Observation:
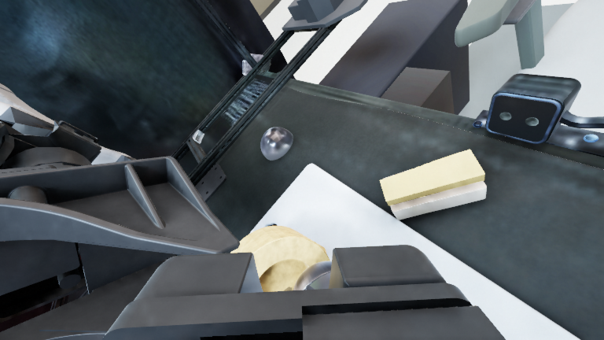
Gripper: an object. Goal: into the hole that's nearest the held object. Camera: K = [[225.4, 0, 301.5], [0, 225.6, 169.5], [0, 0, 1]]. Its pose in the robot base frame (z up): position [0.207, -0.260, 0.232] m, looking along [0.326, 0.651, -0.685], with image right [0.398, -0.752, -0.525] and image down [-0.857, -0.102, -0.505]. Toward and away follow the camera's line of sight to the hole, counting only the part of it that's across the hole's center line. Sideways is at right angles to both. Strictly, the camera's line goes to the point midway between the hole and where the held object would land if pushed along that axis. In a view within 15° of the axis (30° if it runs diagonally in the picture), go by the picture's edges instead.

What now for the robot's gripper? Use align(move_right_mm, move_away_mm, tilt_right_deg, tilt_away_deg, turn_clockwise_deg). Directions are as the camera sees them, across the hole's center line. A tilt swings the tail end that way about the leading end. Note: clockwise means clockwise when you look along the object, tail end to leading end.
align(-23.8, -0.1, 14, -7, 0)
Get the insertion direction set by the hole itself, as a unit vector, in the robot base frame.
[0.13, 0.92, -0.38]
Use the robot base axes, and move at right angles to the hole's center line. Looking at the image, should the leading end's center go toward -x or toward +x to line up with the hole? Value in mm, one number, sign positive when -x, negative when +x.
+22.2
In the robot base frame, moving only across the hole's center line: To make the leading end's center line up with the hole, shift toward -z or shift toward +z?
+z
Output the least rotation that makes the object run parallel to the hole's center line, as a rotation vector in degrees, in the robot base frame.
[-2, 6, 14]
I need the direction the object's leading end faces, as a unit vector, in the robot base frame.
[0.39, 0.86, -0.32]
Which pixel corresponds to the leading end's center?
[316, 276]
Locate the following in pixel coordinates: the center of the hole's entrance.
[286, 294]
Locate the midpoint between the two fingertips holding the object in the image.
[298, 292]
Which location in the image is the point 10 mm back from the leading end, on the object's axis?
[321, 286]
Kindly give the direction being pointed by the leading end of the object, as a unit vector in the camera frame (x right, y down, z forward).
[-0.33, -0.26, 0.91]
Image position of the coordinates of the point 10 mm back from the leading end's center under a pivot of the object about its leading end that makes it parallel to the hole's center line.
[323, 282]
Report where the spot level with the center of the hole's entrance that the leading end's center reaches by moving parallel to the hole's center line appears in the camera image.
[308, 269]
